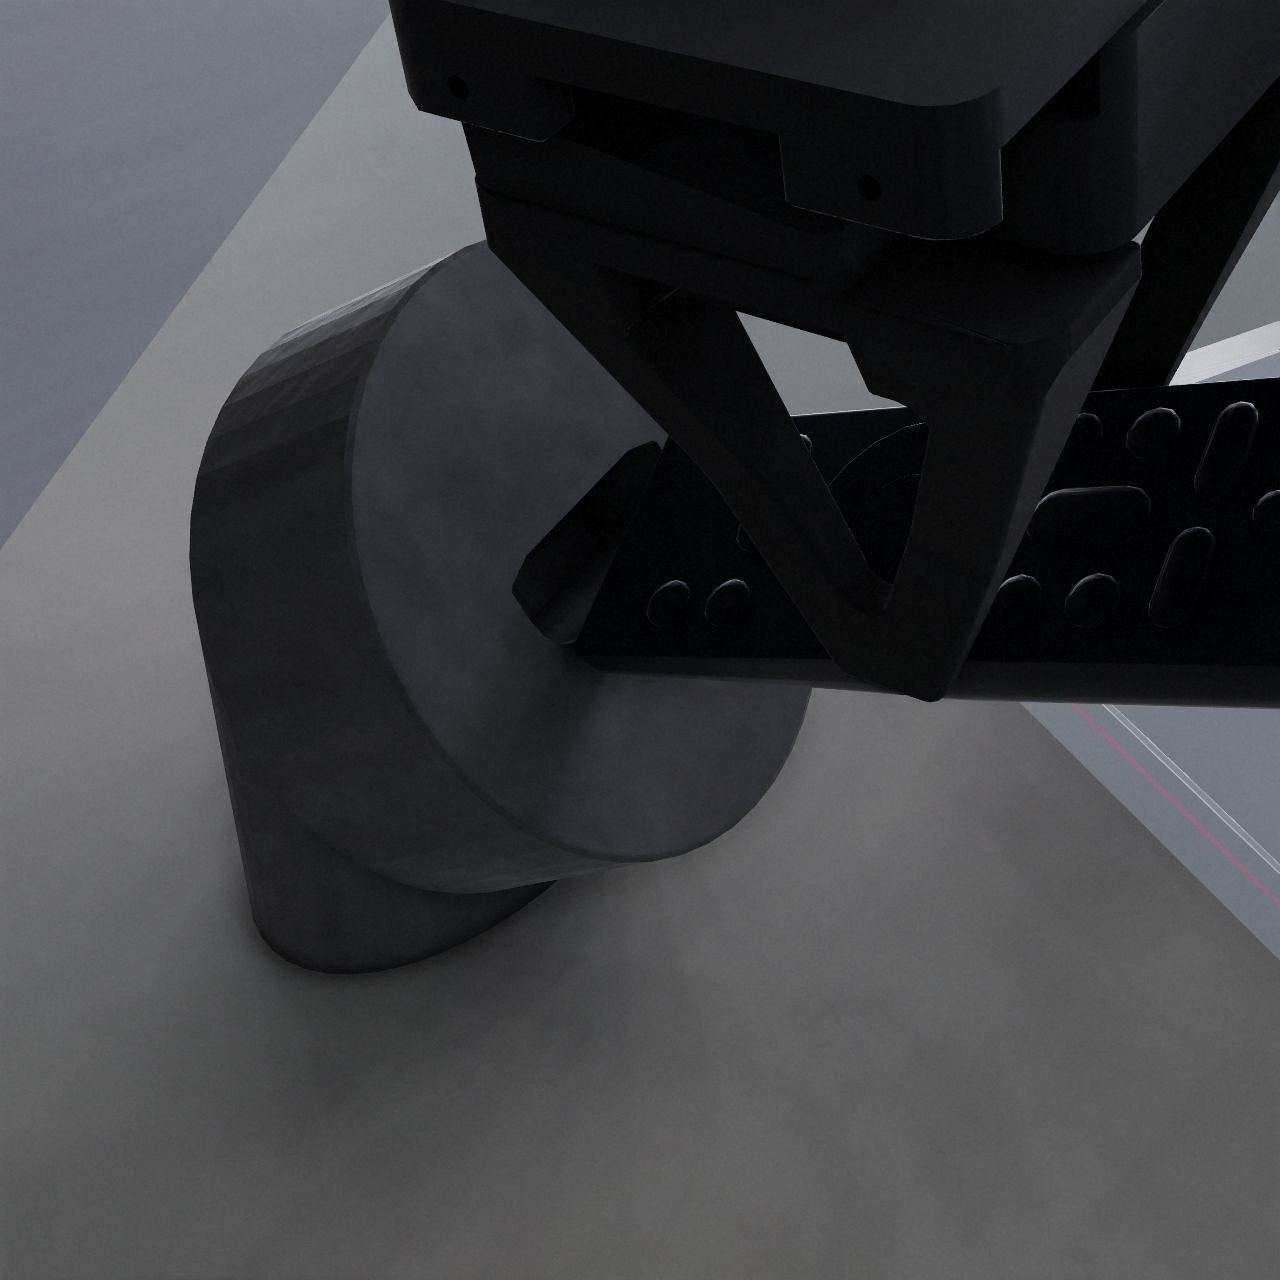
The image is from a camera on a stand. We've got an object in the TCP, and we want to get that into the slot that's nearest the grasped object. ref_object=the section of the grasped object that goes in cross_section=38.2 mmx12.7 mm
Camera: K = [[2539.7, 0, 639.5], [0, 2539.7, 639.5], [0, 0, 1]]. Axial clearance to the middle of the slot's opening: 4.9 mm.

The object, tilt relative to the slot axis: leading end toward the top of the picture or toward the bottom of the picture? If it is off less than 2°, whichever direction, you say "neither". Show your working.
Leading end at [640, 552]
50 mm back along its center line: [916, 547]
If it were straight, that would be at [910, 467]
The difference has a component of 77.6 px toward the bottom of the picture
At about 7.88 px/mm, that's 77.6 / 7.88 = 9.8 mm
Its rear end leans asin(9.8 / 50) = 11° that way, so its leading end points toward the top of the picture
=> up

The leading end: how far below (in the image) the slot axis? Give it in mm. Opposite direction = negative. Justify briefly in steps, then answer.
Leading end at [640, 552], slot at [604, 542]
Gap along the axis ≈ 4.9 mm
Pushed straight in, it lands at [616, 559]
Its miss has a component of 20.4 px toward the bottom of the picture
Scale that way ≈ 7.04 px/mm
Offset = 20.4 / 7.04 = 2.9 mm
=> 2.9

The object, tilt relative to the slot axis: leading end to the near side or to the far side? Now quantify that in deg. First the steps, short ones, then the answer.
If it were straight, the object would be seen about 46° from end-on
It's seen about 44° from end-on
Its rear end leans 46 - 44 = 2° to the near side, so its leading end points to the far side
=> far side, 2°

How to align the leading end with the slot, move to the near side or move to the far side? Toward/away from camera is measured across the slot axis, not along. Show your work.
Leading end at [640, 552], slot at [604, 542]
Gap along the axis ≈ 4.9 mm
Pushed straight in, it lands at [616, 559]
Its miss has a component of 5.7 px to the far side
Scale that way ≈ 4.94 px/mm
Offset = 5.7 / 4.94 = 1.2 mm
=> near side

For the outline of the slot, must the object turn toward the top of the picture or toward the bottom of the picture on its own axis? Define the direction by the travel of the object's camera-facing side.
up

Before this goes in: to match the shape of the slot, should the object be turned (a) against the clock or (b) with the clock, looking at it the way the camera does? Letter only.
b

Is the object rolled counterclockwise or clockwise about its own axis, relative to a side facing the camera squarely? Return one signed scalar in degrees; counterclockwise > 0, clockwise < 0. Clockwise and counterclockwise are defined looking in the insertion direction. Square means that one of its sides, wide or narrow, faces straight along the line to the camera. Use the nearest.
-33

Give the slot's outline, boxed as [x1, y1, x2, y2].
[513, 441, 685, 643]

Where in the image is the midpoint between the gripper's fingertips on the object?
[976, 583]

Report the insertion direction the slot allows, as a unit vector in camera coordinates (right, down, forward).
[-0.69, 0.19, 0.70]

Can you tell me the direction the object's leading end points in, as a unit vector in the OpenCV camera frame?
[-0.70, -0.01, 0.71]

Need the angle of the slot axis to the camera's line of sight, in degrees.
45°

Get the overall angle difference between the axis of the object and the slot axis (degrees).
12°
